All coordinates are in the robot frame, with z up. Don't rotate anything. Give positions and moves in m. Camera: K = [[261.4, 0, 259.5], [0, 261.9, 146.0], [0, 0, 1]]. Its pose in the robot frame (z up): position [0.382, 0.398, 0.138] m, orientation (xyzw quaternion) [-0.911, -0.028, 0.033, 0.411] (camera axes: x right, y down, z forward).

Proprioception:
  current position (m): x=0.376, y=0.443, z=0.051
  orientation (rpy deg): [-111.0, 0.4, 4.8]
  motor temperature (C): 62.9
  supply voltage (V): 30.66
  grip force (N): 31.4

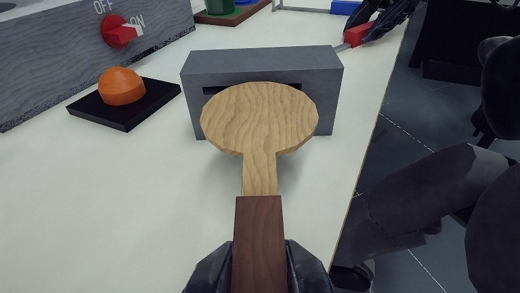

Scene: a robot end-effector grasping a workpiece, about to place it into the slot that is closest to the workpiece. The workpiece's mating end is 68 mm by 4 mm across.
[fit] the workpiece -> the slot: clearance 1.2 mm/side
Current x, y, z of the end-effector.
x=0.376, y=0.443, z=0.051
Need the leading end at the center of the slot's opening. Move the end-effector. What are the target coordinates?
x=0.371, y=0.446, z=0.045
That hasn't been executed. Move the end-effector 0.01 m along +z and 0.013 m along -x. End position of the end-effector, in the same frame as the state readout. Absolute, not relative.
x=0.363, y=0.443, z=0.061
